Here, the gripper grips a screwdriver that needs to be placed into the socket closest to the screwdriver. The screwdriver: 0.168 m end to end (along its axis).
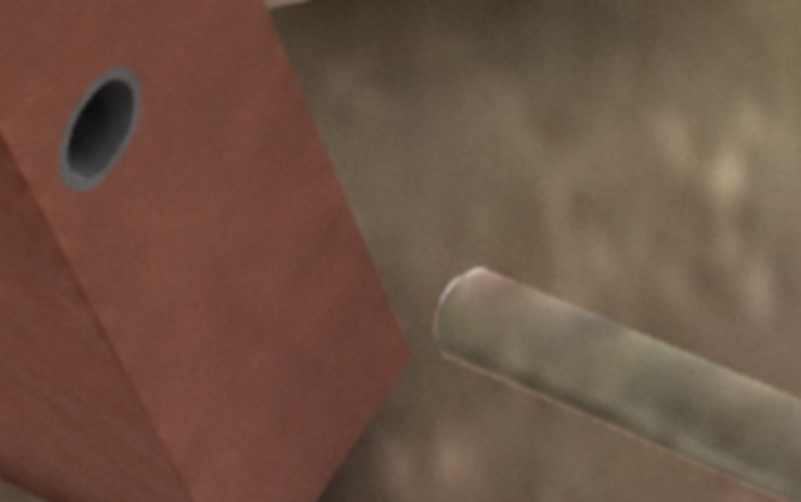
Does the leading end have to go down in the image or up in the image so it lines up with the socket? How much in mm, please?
1.2 mm up

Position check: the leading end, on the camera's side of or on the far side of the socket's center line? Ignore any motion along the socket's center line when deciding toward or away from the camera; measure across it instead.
Camera's side

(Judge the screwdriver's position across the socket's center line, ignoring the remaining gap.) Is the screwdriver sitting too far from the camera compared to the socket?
No
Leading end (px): (453, 307)
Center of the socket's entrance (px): (100, 129)
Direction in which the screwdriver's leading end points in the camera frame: [-0.77, -0.34, 0.55]
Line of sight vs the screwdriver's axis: 64°
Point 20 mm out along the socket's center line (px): (368, 247)
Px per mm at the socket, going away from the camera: 8.1
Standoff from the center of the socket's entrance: 27.1 mm
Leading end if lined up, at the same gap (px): (468, 292)
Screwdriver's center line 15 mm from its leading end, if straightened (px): (676, 407)
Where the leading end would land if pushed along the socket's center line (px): (85, 143)
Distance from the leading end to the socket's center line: 1.5 mm
